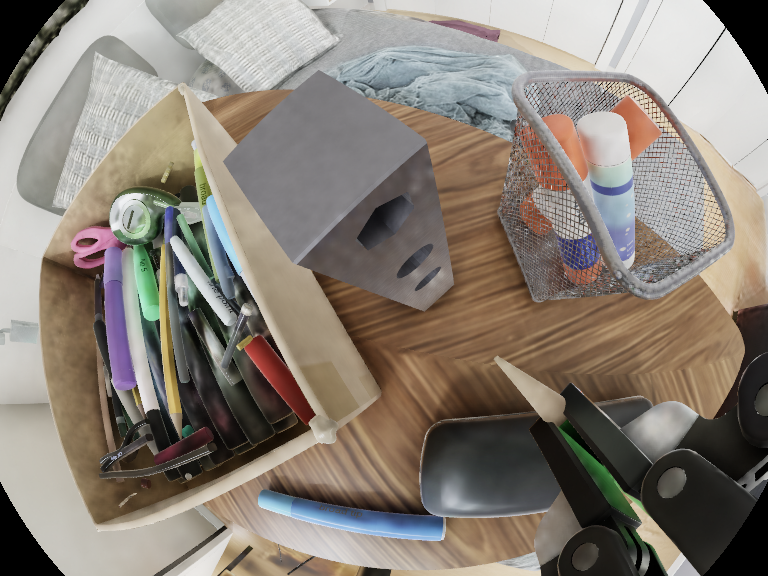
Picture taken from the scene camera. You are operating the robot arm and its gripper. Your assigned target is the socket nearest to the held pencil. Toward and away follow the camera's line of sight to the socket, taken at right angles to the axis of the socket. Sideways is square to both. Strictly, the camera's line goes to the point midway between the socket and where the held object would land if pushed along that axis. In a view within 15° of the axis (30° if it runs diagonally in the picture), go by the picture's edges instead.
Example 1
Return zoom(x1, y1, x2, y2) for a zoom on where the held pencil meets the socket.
zoom(320, 210, 610, 500)
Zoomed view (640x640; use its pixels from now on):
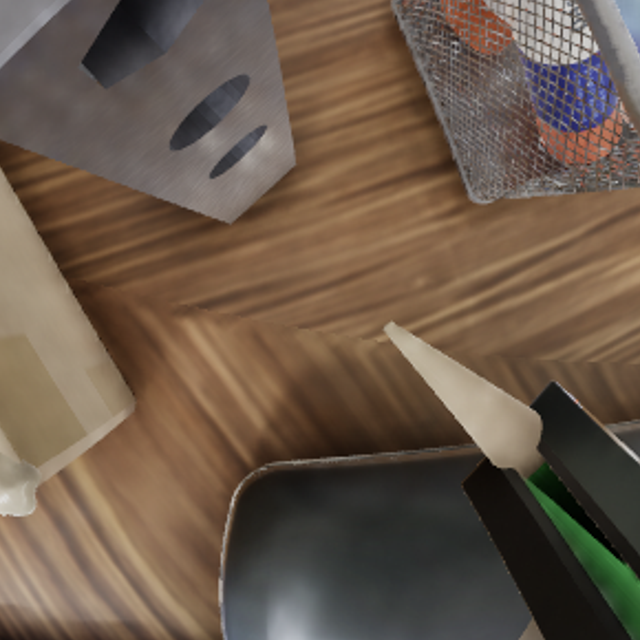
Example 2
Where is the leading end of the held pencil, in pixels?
(386,325)
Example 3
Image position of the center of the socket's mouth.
(210,113)
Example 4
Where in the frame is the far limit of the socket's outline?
(218,123)
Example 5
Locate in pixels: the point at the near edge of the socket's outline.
(200,102)
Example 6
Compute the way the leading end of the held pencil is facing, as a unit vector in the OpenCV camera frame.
[-0.71, -0.62, 0.33]
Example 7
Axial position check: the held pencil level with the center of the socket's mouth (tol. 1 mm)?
No
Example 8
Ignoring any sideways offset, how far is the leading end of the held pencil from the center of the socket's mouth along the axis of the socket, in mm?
33 mm
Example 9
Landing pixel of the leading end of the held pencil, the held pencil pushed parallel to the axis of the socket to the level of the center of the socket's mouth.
(201,119)
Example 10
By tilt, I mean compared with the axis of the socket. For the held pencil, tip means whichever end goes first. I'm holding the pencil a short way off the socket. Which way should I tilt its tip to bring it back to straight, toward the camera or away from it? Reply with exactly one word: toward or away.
toward
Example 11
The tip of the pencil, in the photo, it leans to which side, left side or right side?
left
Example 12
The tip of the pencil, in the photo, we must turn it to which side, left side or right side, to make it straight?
right
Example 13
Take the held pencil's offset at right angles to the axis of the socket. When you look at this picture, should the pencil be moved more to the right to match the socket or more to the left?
right
